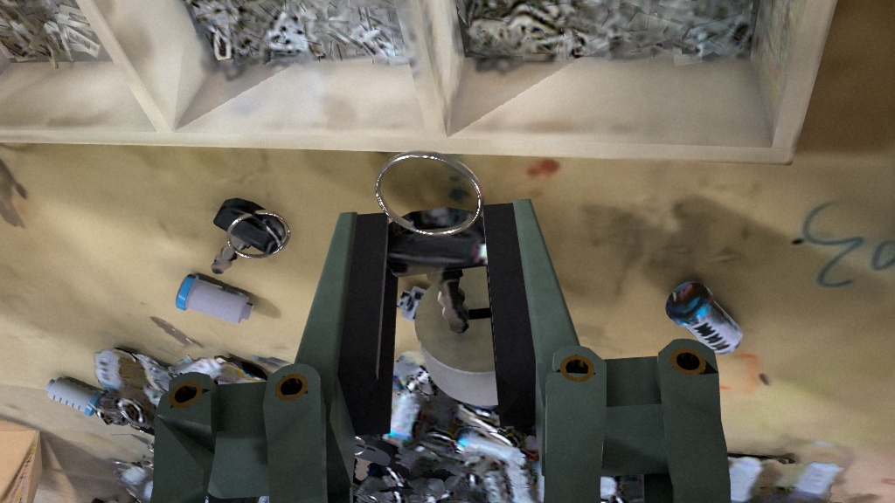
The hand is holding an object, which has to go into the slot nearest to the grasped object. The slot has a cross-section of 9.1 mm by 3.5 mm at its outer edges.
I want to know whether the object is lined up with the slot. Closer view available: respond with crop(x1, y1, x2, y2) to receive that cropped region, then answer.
crop(400, 250, 540, 390)
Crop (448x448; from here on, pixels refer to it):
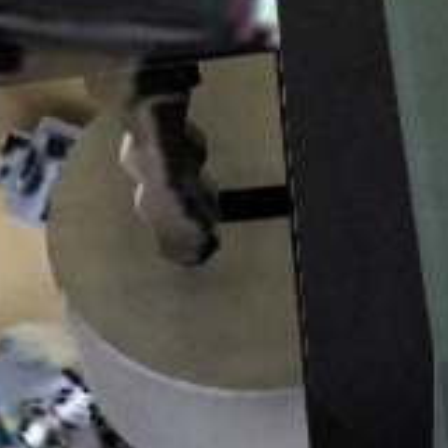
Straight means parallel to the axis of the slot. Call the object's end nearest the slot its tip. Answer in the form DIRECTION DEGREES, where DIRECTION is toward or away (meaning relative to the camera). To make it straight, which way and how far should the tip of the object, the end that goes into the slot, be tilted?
toward 6
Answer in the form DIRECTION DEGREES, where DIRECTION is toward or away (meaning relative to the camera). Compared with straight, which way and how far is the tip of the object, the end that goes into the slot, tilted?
away 6
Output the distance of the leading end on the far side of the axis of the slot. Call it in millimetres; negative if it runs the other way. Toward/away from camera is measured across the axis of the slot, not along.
-5
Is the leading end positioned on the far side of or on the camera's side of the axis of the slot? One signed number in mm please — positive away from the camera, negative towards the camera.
-5
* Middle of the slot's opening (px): (264, 202)
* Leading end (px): (193, 257)
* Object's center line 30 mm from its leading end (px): (145, 80)
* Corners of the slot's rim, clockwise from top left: (217, 192), (310, 183), (312, 212), (218, 221)
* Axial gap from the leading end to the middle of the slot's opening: 1 mm
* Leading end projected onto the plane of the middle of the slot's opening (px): (194, 263)
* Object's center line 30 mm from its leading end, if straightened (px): (144, 51)
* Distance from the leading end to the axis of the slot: 9 mm
